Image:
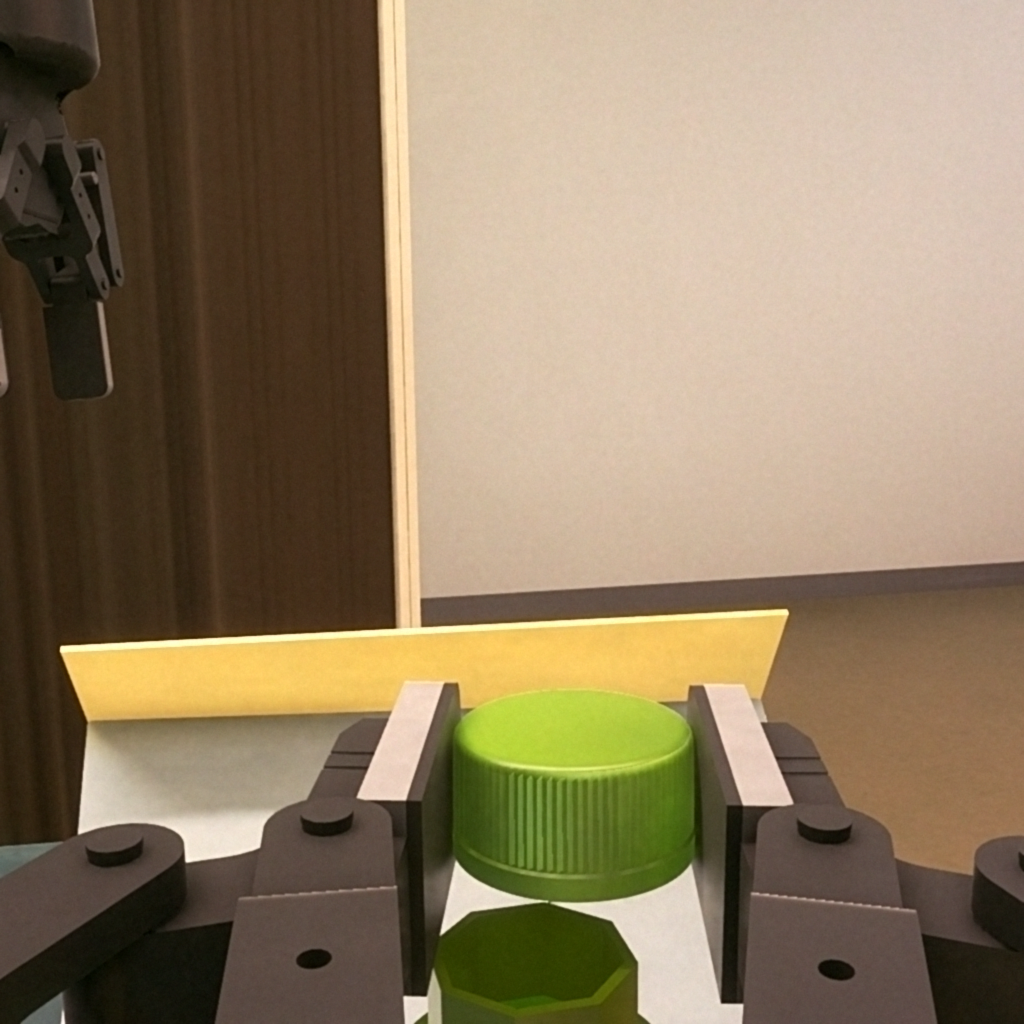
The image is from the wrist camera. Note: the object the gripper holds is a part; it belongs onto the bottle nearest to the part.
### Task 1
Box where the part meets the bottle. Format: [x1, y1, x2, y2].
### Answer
[350, 534, 840, 1024]
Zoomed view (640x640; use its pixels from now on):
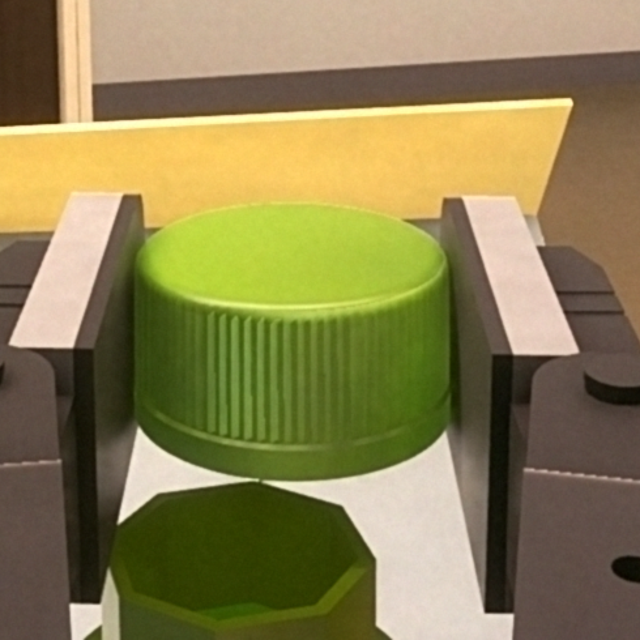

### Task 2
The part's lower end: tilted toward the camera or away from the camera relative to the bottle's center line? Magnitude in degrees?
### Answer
0°

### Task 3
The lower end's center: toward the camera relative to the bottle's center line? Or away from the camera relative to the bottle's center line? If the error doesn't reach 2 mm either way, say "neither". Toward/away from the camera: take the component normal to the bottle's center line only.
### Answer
away

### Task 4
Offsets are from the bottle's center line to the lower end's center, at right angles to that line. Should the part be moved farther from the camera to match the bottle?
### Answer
No

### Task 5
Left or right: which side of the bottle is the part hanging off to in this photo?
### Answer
right

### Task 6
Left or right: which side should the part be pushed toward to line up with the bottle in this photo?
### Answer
left

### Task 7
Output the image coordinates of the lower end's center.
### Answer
[291, 405]

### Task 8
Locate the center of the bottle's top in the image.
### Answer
[236, 549]

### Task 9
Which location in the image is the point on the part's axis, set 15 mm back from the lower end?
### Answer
[290, 256]

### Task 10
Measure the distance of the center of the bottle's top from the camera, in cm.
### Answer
15.2 cm

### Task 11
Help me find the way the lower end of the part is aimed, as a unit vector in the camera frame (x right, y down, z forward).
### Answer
[0.01, 0.98, 0.18]

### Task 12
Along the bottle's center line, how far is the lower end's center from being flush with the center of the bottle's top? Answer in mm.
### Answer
7.9 mm

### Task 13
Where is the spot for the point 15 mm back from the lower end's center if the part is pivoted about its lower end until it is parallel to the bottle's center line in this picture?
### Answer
[291, 257]

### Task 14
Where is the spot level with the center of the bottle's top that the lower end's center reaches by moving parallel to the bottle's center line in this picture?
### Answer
[291, 481]
